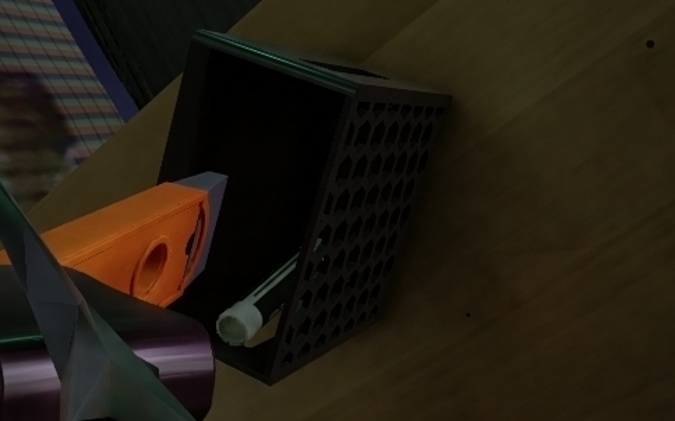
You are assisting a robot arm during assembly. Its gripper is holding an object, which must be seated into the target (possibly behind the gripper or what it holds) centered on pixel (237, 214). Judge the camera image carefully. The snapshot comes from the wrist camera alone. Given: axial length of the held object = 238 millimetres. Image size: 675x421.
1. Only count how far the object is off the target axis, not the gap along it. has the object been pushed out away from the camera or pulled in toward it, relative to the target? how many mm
pushed out away from the camera, 2.7 mm
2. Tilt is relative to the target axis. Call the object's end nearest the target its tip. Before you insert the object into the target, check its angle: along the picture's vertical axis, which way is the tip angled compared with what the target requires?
Up
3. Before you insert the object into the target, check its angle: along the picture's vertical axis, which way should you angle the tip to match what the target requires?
Down
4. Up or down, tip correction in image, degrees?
Down 9°
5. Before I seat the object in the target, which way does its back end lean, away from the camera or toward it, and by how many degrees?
Toward the camera, by 8 degrees.
